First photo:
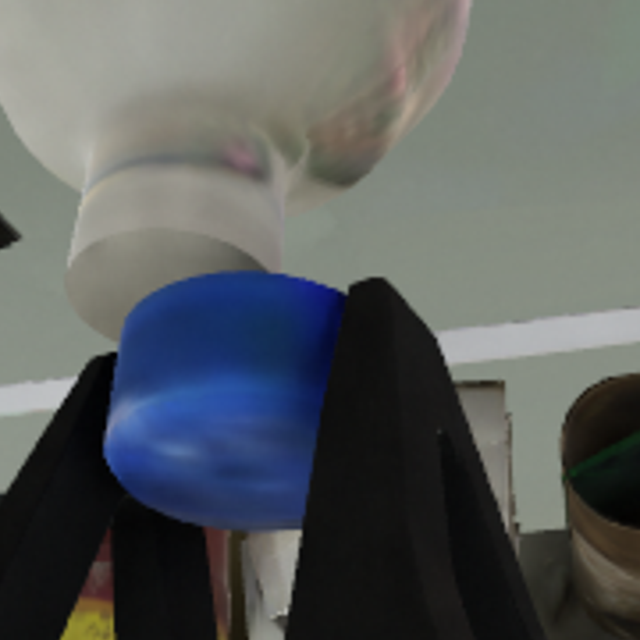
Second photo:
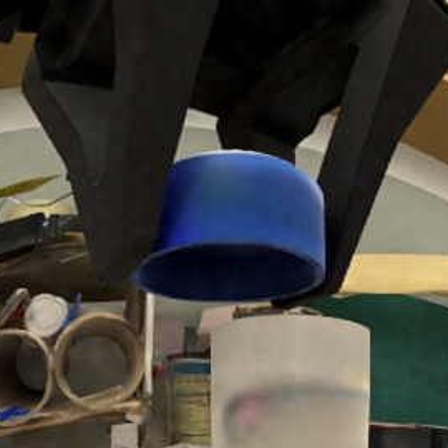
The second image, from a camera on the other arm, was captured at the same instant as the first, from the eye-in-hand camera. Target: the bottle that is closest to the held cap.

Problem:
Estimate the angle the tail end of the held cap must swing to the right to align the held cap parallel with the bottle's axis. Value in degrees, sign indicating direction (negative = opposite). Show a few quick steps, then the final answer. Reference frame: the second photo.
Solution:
Leading end at [227, 278]
10 mm back along its center line: [229, 221]
If it were straight, that would be at [228, 220]
The difference has a component of 0.5 px to the right
At about 6.65 px/mm, that's 0.5 / 6.65 = 0.1 mm
Its tail end leans asin(0.1 / 10) = 1° that way, so its leading end points to the left
So: -1
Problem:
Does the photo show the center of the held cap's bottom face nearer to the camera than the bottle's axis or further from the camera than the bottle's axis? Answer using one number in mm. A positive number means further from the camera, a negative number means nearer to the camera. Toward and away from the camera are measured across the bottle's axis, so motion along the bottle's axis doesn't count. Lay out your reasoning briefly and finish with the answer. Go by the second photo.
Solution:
The second photo: leading end at [227, 278], bottle at [290, 331]
The first photo: leading end at [255, 351], bottle at [171, 298]
Let g be the gap along the axis, d the offset away from the second photo's camera, and s the offset to the right in the second photo
s ≈ -9.5 mm
In the second photo it looks 8.5 mm out along the axis: 0.98 g - 0.19 d - 0.01 s = 8.5
In the first photo it looks 4.5 mm out along the axis: 0.82 g + 0.58 d + 0.02 s = 4.5
Solving: g = 8.0 mm, d = -3.2 mm
So: -3.2
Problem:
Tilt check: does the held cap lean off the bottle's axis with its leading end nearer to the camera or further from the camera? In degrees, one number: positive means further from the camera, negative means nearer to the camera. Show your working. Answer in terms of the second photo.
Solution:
Leading end at [227, 278]
10 mm back along its center line: [229, 221]
If it were straight, that would be at [228, 220]
The difference has a component of 0.5 px further from the camera
At about 2.74 px/mm, that's 0.5 / 2.74 = 0.2 mm
Its tail end leans asin(0.2 / 10) = 1° that way, so its leading end points nearer to the camera
So: -1
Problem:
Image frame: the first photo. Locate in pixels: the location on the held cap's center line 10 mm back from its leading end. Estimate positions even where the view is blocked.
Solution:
[249, 436]
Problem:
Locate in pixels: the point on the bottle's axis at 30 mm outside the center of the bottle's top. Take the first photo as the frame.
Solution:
[144, 552]
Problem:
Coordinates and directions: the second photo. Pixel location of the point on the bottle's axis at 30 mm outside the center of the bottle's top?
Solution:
[289, 170]
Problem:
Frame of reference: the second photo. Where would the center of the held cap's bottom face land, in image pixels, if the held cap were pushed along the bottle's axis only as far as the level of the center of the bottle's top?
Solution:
[226, 328]
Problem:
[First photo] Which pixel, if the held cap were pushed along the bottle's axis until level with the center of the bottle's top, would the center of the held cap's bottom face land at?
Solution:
[259, 290]
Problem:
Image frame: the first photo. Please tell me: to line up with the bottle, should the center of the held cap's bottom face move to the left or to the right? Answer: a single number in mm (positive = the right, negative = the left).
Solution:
-9.5
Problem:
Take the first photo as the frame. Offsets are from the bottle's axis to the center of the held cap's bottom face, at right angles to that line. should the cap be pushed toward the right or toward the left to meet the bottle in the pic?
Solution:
toward the left
